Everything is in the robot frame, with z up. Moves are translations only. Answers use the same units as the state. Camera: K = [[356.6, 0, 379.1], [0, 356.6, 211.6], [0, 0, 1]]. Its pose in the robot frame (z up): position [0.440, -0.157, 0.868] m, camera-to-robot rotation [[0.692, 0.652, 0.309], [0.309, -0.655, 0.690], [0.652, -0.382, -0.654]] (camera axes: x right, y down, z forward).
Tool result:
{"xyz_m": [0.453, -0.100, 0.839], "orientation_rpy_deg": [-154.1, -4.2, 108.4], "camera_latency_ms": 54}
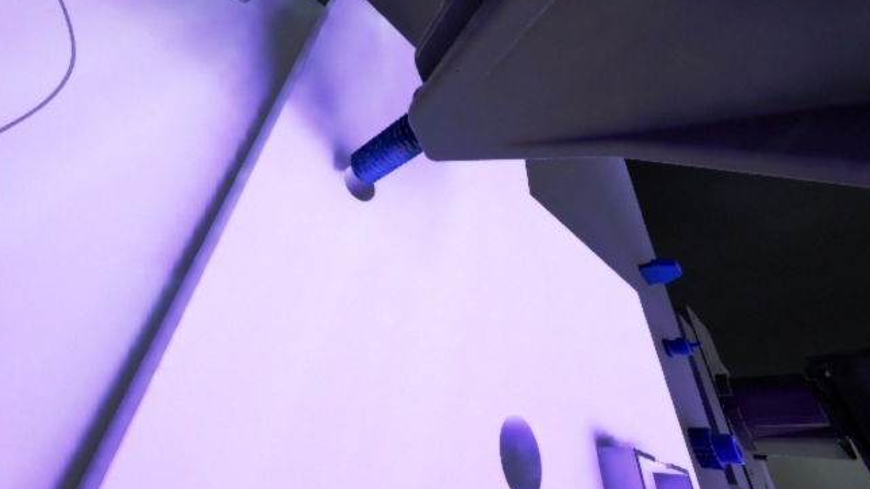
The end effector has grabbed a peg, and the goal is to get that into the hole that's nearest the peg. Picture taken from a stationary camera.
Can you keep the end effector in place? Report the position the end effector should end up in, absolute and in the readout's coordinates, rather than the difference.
[0.453, -0.100, 0.839]

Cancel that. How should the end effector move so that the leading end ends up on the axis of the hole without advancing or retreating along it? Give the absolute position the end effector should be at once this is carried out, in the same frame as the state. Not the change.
[0.456, -0.098, 0.839]

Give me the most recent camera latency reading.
54 ms
